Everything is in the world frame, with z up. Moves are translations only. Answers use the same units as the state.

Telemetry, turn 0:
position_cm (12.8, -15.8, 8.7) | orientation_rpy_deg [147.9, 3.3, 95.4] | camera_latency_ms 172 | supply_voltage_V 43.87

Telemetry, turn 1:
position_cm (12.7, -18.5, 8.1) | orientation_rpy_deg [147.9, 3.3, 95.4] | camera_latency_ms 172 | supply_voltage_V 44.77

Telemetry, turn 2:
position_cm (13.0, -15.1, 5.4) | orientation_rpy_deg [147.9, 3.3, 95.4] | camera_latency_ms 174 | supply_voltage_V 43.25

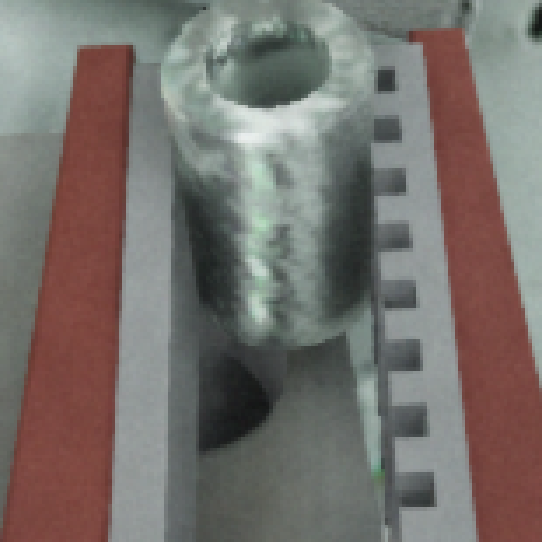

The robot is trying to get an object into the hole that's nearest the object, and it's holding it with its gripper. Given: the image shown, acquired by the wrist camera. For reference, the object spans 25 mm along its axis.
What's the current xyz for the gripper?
(13.0, -15.1, 5.4)
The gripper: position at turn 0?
(12.8, -15.8, 8.7)
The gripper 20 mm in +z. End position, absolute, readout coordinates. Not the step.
(13.0, -15.1, 7.4)
